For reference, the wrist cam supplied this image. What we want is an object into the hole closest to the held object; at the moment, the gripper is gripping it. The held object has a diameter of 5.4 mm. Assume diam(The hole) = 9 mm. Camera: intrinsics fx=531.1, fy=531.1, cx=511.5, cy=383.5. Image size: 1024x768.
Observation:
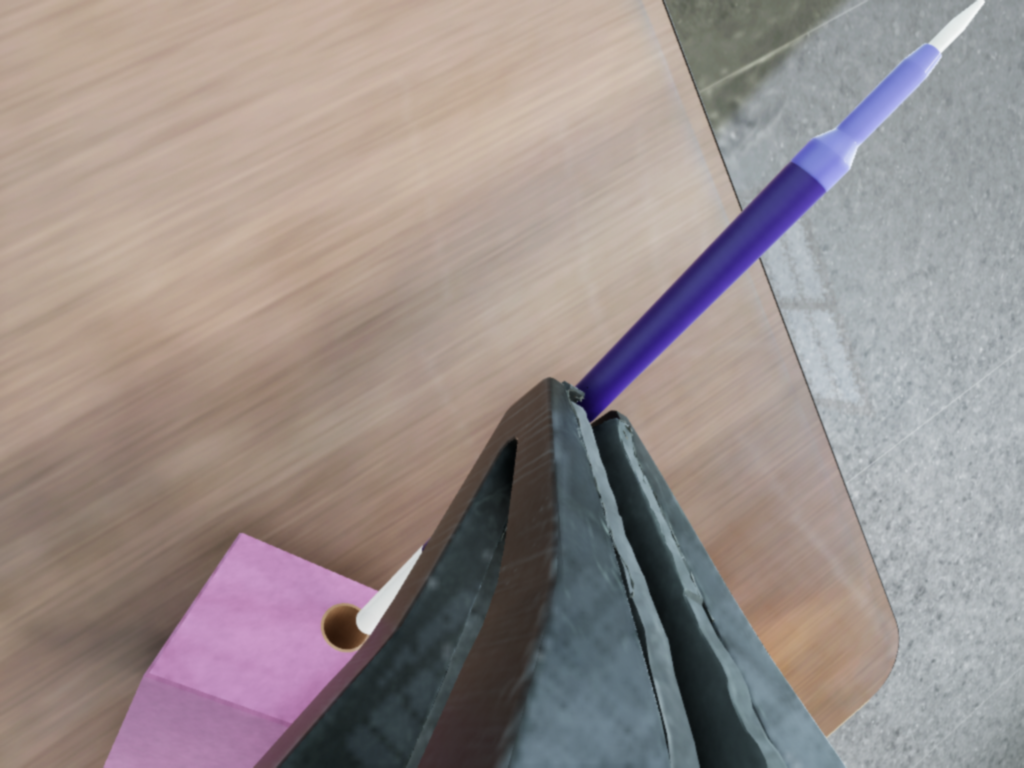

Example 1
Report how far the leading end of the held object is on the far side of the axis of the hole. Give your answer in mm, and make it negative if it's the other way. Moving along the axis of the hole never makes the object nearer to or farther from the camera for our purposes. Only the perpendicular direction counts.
3.2

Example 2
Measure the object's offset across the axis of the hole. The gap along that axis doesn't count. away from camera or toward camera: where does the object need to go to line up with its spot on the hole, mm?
toward camera, 3.2 mm

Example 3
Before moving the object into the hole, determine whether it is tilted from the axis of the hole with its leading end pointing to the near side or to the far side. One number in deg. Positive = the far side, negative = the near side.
1

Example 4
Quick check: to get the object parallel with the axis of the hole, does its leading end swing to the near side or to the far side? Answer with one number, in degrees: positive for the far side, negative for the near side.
-1

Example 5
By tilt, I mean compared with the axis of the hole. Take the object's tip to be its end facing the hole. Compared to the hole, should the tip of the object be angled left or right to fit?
Right.

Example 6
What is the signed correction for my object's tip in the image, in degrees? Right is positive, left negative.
5°
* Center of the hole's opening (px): [346, 626]
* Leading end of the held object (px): [368, 621]
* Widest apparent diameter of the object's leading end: 27 px
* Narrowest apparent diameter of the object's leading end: 24 px
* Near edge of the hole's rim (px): [332, 644]
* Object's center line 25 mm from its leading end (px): [431, 557]
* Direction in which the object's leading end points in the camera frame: [-0.59, 0.67, 0.45]
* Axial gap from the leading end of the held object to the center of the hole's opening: 1.0 mm
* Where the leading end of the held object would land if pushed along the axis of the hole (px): [366, 623]
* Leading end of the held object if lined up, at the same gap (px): [348, 624]
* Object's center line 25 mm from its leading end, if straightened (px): [423, 548]
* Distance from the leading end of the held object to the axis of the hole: 4.3 mm
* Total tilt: 5°
